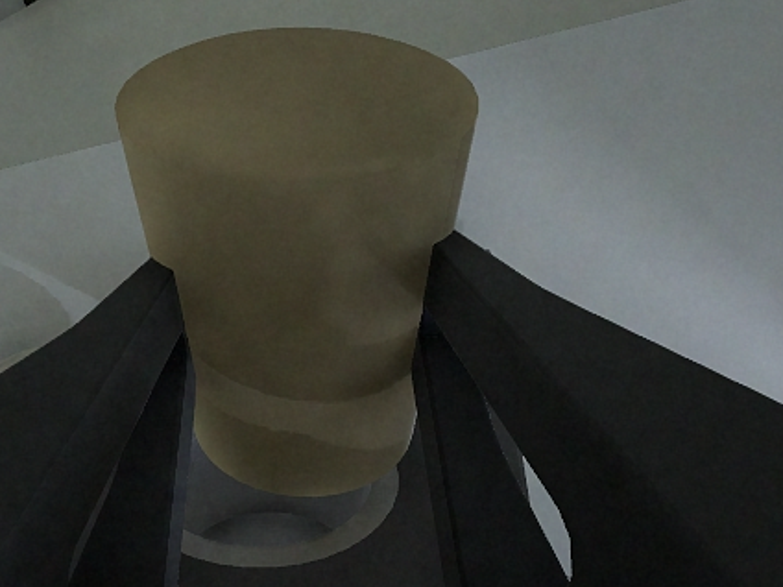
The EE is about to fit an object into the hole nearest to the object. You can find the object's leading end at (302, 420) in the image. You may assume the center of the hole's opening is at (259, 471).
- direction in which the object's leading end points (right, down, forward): [0.04, 0.67, 0.75]
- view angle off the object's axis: 33°
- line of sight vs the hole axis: 42°

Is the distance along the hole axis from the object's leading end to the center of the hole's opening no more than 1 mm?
no
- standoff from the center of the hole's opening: 10 mm
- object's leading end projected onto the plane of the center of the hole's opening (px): (303, 455)
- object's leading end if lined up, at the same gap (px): (256, 436)

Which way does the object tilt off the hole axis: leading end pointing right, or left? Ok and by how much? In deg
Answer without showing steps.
0°

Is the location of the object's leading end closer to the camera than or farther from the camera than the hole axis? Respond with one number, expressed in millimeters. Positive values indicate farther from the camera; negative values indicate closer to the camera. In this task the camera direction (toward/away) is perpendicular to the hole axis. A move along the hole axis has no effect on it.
4

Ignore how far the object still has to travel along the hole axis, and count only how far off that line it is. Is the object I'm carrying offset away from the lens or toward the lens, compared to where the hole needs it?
It's offset away from the lens.

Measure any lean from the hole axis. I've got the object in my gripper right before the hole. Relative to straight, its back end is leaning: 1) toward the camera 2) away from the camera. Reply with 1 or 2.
1

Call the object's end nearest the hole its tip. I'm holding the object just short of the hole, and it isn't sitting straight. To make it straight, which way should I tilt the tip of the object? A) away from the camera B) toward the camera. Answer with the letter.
B

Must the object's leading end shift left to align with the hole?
yes
